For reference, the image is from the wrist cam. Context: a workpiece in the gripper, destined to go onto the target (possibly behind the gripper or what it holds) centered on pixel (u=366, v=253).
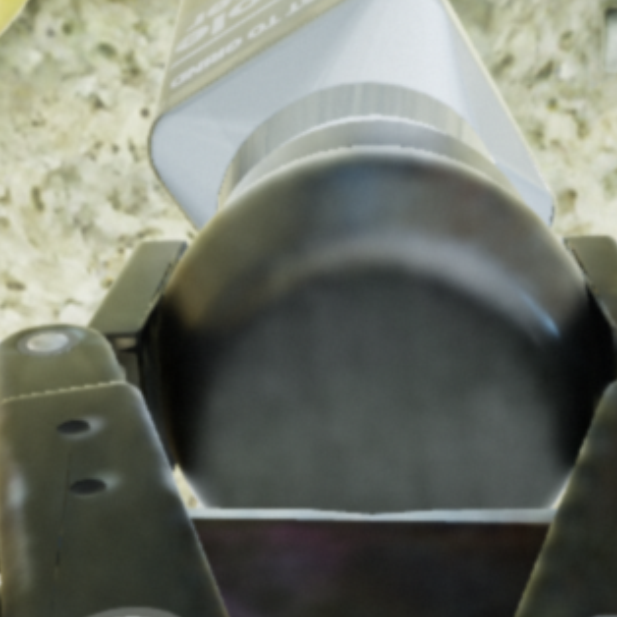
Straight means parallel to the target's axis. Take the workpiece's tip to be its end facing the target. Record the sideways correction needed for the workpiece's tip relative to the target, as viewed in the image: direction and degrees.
Left, 3.5°
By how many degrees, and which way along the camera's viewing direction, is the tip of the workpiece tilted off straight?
5.8° away from the camera
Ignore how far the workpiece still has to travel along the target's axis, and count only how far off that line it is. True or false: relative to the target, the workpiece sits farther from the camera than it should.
True
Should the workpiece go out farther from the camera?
No
